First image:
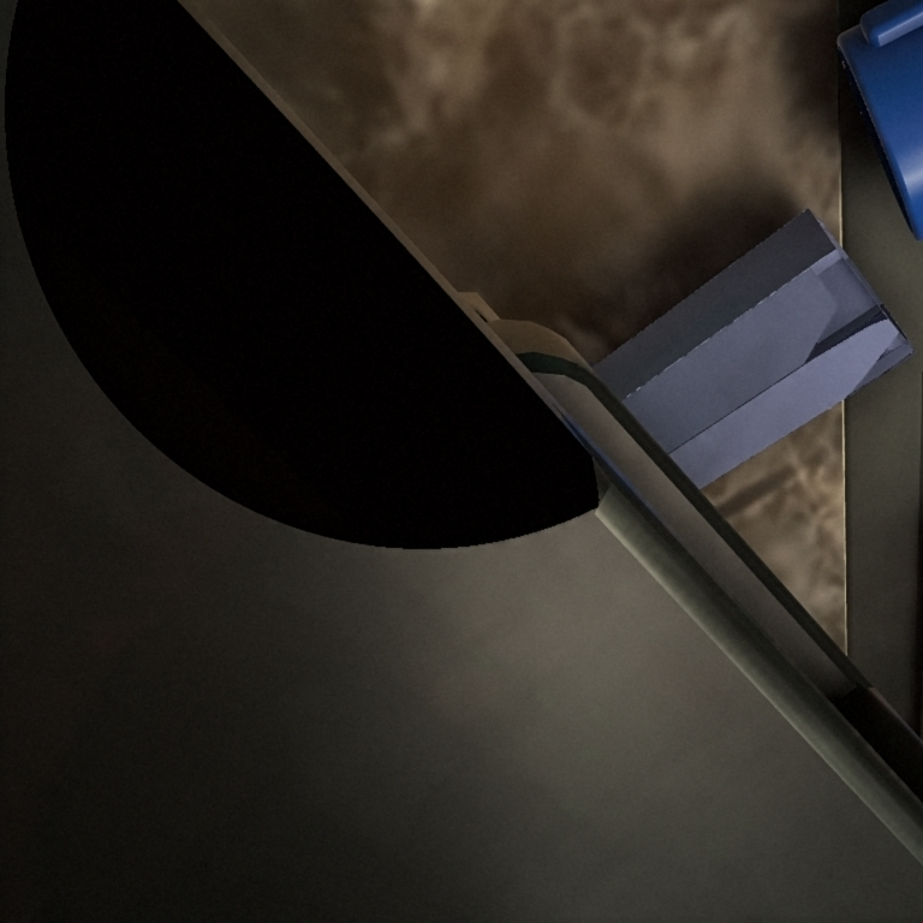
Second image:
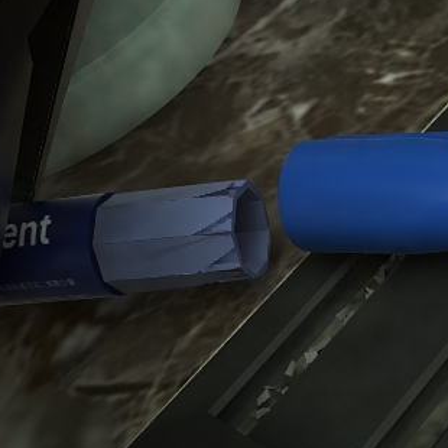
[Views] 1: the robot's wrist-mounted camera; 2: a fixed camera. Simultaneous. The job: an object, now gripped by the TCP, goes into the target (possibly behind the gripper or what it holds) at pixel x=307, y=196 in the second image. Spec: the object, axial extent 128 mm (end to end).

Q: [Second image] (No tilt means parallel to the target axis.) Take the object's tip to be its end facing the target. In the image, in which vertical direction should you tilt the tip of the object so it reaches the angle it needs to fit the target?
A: Down
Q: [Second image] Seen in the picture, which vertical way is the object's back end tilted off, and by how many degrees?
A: Down, 6°
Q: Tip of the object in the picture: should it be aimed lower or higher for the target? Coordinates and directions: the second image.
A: lower
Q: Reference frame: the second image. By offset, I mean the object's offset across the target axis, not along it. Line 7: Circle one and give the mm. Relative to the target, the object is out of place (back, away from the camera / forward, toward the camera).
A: Forward, toward the camera, 10 mm
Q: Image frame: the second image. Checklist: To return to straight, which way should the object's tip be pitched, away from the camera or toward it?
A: The tip should be pitched 12° toward the camera.
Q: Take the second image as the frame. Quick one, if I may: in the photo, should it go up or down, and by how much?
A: Up, 6 mm
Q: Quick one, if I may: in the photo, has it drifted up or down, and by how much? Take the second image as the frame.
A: Down, 6 mm
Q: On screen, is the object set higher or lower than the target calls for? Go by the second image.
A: lower
